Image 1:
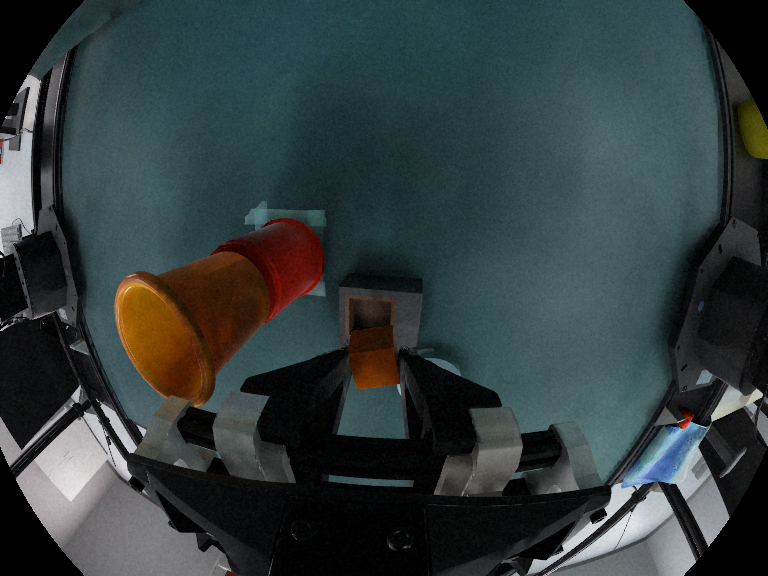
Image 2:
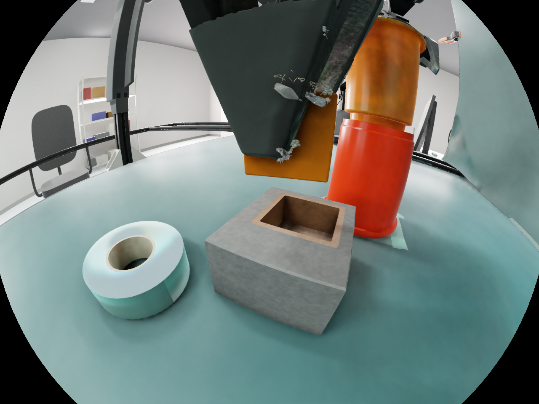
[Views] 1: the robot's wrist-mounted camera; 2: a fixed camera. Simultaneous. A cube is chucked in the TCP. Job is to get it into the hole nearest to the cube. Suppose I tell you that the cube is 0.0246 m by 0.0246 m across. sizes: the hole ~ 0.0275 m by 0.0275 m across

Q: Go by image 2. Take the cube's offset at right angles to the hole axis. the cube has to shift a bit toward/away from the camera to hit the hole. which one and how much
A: away, 6 mm
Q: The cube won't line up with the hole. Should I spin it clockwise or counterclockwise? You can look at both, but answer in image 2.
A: Spin it 13° clockwise.
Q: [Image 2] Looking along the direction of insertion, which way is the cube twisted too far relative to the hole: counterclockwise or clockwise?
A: counterclockwise
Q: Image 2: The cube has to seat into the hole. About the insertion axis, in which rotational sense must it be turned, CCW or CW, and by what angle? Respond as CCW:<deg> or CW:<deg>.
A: CW:13
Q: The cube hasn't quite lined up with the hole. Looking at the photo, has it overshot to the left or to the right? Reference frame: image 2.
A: It has overshot to the left.
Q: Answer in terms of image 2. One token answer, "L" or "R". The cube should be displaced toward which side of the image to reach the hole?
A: R
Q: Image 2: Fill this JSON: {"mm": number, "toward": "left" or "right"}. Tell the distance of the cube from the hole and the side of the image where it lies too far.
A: {"mm": 8, "toward": "left"}
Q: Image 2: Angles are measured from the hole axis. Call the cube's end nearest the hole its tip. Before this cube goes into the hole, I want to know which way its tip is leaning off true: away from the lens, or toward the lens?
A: Away from the lens
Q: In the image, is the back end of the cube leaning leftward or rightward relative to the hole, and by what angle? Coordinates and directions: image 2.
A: Leftward, 2°
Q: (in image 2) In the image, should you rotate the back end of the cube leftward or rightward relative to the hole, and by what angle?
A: Rightward, 2°
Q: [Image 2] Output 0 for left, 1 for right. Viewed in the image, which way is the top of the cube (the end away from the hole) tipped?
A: 0
